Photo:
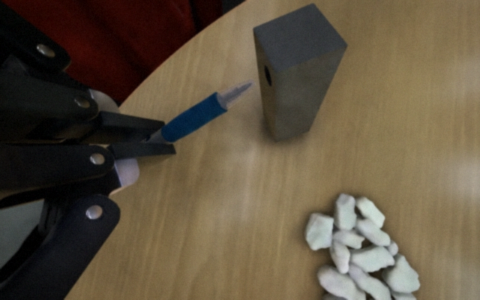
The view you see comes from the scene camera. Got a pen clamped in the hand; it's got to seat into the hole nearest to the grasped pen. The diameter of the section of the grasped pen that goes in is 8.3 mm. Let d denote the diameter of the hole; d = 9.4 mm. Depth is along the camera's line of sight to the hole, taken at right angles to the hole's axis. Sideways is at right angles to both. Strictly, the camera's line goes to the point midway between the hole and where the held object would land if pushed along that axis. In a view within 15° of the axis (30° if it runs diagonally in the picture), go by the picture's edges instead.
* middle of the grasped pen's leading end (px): (254, 81)
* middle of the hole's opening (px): (267, 76)
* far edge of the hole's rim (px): (265, 76)
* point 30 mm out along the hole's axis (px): (206, 100)
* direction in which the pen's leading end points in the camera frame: [0.84, -0.38, -0.39]
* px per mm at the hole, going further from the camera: 0.5
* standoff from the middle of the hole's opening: 0.0065 m
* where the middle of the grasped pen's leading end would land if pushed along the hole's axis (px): (267, 76)
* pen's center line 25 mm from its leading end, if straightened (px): (203, 101)

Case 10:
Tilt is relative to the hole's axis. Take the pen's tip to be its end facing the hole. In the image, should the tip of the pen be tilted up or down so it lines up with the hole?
down

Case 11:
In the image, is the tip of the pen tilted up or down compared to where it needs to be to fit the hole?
up

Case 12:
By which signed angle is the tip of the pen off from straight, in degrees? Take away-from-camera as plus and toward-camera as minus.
-16°

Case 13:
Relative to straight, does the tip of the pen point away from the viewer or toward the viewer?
toward
